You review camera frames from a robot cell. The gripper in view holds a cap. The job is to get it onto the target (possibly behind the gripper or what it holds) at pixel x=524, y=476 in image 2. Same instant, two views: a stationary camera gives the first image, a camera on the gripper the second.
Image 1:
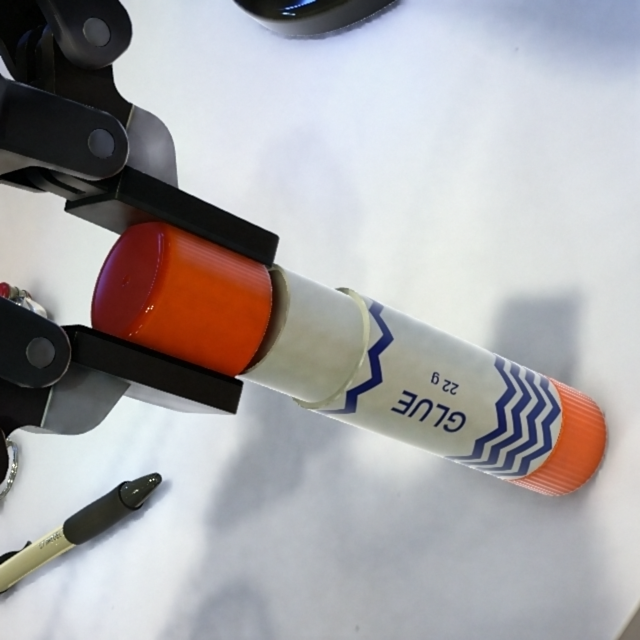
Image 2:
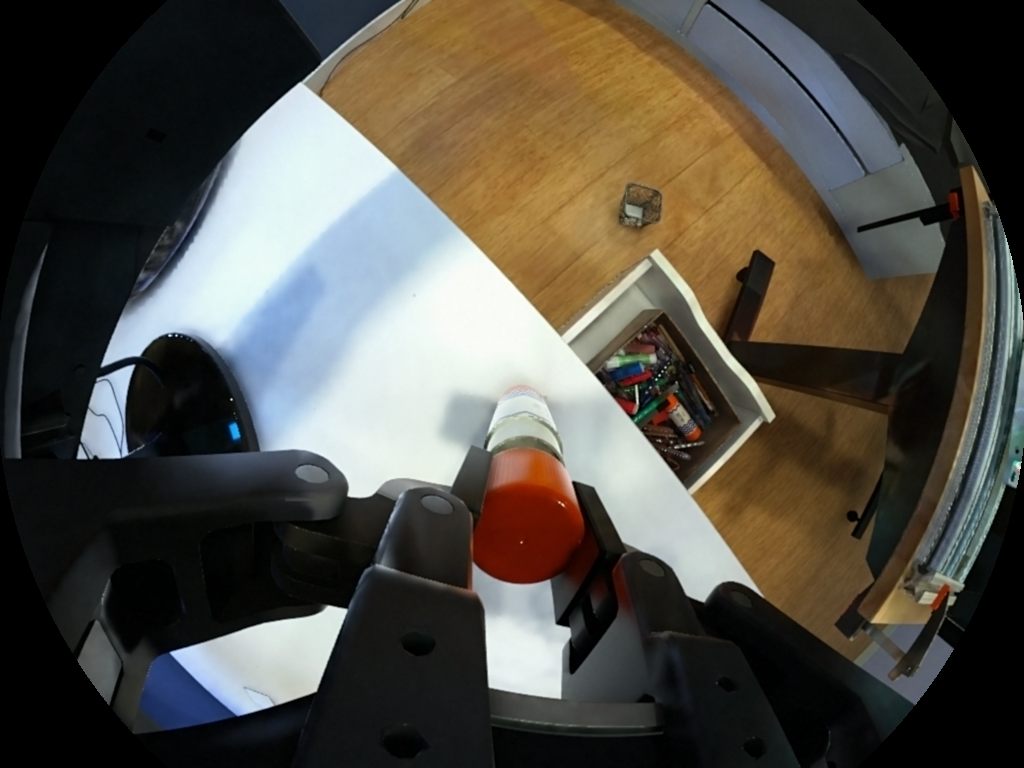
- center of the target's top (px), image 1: (252, 318)
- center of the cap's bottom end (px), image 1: (230, 321)
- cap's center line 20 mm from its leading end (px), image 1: (145, 288)
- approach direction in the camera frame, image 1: [0.75, 0.31, 0.58]
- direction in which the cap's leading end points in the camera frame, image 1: [0.75, 0.32, 0.58]
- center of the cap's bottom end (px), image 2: (523, 493)
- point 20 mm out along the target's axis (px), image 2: (525, 508)
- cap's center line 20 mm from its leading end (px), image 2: (523, 530)
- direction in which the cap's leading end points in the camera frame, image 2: [0.02, -0.13, 0.99]
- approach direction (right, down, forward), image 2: [0.02, -0.12, 0.99]
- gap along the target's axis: 2.1 mm
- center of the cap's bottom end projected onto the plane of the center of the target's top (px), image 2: (523, 490)
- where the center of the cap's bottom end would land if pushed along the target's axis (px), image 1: (238, 325)
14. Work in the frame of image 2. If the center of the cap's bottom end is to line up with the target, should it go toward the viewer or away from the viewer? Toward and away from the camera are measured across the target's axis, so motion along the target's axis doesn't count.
toward
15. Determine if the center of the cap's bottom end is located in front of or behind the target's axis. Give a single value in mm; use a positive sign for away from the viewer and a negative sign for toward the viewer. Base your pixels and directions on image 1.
3.8
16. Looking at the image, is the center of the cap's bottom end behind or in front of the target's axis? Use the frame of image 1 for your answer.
behind
